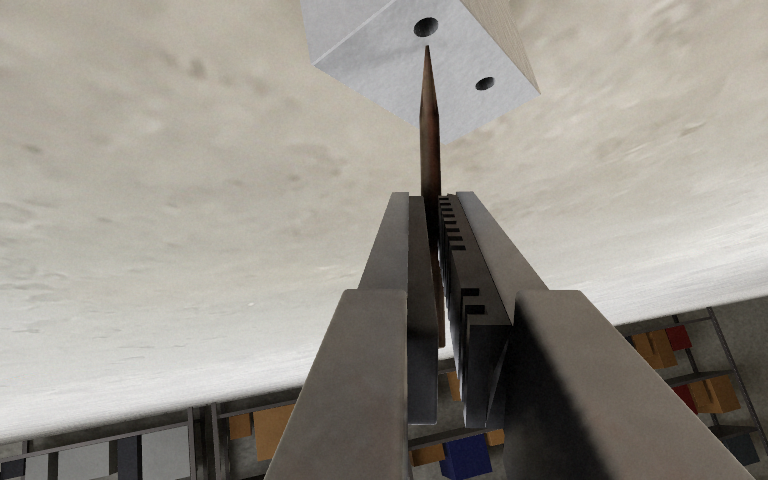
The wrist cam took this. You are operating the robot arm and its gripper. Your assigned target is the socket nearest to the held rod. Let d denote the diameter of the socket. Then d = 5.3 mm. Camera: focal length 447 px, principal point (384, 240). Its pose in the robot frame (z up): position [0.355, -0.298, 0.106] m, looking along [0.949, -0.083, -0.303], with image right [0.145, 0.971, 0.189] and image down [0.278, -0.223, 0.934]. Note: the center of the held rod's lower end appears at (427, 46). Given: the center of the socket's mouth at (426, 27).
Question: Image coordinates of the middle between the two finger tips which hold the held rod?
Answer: (432, 221)
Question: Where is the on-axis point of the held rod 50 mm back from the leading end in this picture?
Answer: (433, 274)
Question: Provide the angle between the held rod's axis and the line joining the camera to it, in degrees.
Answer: 62°
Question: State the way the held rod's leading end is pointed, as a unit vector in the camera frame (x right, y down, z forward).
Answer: [-0.02, -1.00, 0.08]
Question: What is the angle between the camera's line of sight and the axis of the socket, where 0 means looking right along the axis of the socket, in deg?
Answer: 49°
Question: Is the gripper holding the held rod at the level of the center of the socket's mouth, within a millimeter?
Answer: yes
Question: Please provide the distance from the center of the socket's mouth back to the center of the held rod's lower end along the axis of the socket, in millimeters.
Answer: 0.4 mm
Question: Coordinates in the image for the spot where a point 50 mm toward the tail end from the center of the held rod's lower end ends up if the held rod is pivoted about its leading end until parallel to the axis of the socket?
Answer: (485, 262)
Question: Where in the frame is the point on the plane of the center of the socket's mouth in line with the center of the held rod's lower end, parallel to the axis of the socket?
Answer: (426, 44)
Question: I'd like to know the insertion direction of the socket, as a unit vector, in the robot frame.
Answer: [0.00, 0.00, -1.00]
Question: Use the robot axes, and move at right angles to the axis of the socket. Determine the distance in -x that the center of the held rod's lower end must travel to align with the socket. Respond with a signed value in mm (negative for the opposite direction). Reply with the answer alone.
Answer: 5.1
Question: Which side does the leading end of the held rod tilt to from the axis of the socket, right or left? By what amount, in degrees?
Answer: right, 13°
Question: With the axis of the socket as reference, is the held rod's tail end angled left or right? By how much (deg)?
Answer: left, 13°
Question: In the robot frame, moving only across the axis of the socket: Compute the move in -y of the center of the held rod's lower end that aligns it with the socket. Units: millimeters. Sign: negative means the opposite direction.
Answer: -0.1
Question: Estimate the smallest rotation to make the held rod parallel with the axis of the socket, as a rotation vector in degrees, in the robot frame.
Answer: [-12, -12, 0]
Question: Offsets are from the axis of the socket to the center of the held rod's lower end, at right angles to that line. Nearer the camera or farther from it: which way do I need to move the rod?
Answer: Nearer the camera.
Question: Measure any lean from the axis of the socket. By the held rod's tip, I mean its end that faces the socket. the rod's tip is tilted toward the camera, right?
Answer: yes
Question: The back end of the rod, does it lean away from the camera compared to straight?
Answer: Yes
